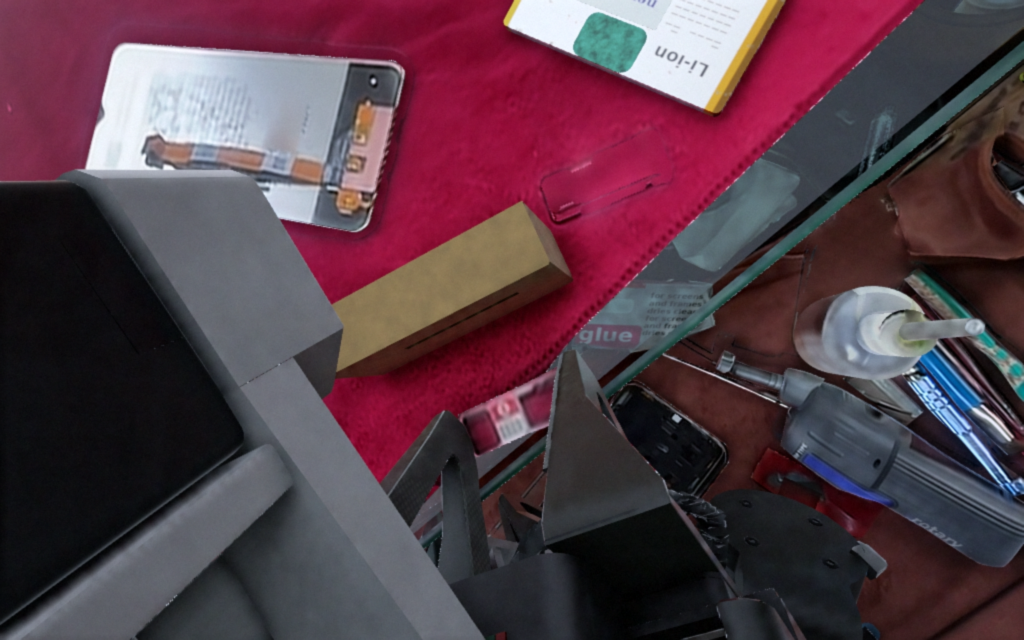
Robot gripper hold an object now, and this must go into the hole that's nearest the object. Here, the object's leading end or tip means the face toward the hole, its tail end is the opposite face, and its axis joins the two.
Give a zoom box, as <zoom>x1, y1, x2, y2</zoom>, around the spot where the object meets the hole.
<zoom>330, 230, 580, 480</zoom>
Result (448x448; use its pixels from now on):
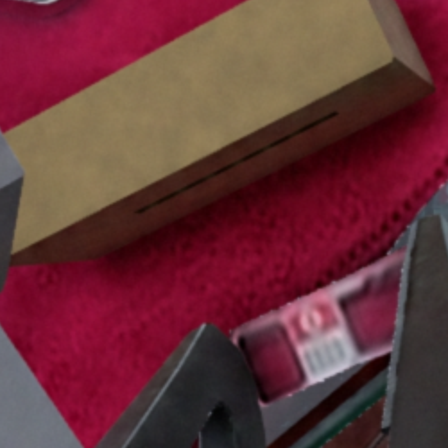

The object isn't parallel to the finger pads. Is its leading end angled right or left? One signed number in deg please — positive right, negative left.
-1

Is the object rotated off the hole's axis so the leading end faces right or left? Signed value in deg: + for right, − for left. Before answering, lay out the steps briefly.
Leading end at (327, 281)
10 mm back along its center line: (350, 334)
If it were straight, that would be at (349, 334)
The difference has a component of 0.8 px right
At about 5.75 px/mm, that's 0.8 / 5.75 = 0.1 mm
Its tail end leans asin(0.1 / 10) = 1° that way, so its leading end points left
Answer: -1

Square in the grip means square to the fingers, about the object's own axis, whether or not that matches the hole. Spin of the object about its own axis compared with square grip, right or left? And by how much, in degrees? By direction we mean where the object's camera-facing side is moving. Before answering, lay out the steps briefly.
Across its leading end, its midline runs from (228, 327) to (432, 231)
Square in the fingers, that would run from (228, 327) to (432, 231)
So it's rolled about 0°
Answer: 0°

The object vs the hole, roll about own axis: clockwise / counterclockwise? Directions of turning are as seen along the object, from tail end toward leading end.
counterclockwise

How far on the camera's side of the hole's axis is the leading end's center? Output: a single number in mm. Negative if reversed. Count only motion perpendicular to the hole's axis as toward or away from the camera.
6.3

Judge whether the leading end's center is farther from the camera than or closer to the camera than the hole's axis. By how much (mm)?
closer, 6.3 mm

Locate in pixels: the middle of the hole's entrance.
(234, 164)

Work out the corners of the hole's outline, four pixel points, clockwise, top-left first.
(131, 213), (335, 111), (340, 113), (140, 213)

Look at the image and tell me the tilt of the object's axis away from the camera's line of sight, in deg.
88°

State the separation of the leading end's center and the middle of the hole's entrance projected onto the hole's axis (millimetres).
27.2 mm
